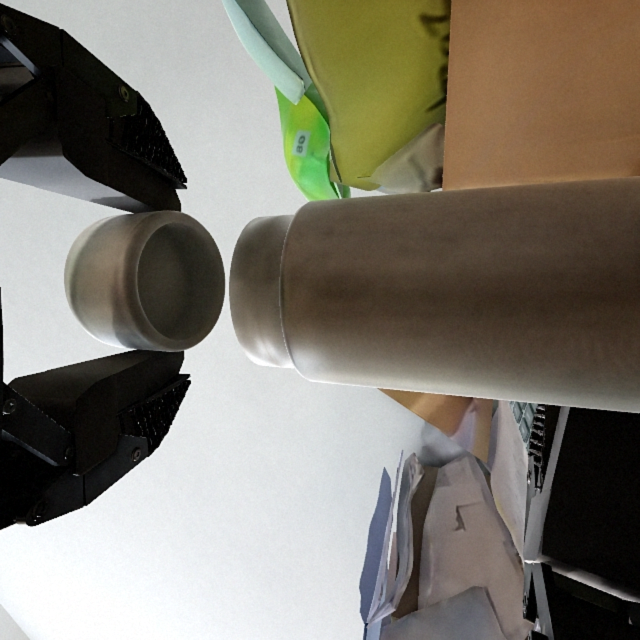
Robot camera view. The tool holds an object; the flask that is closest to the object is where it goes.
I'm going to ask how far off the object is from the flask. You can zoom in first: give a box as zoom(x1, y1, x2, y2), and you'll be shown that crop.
zoom(90, 150, 410, 470)
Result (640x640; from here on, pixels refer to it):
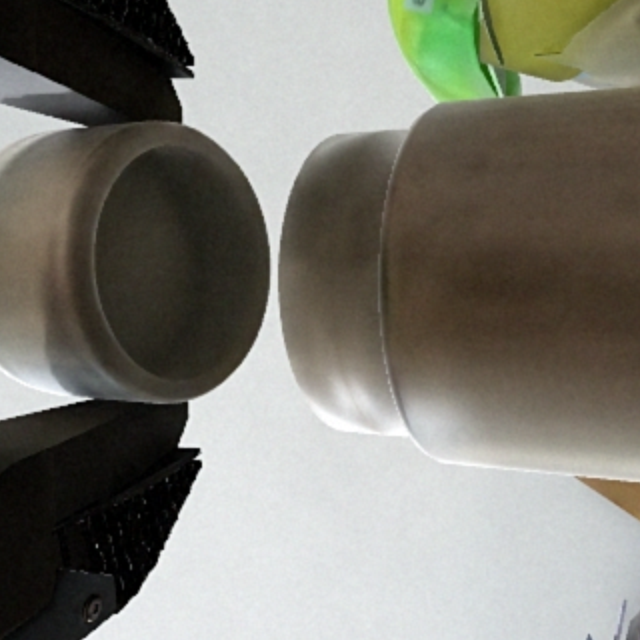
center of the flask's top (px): (356, 284)
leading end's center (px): (191, 264)
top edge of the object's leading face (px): (187, 123)
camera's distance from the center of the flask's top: 13.3 cm
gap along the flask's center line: 47.2 mm
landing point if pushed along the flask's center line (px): (385, 263)
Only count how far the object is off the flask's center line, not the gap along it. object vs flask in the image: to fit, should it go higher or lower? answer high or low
low
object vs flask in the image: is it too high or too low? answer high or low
high
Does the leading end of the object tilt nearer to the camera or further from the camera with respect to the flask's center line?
nearer
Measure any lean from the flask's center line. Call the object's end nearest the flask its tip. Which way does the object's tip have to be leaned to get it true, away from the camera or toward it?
Away
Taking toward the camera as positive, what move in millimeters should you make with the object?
12.9 mm
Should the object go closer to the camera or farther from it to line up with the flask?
Closer
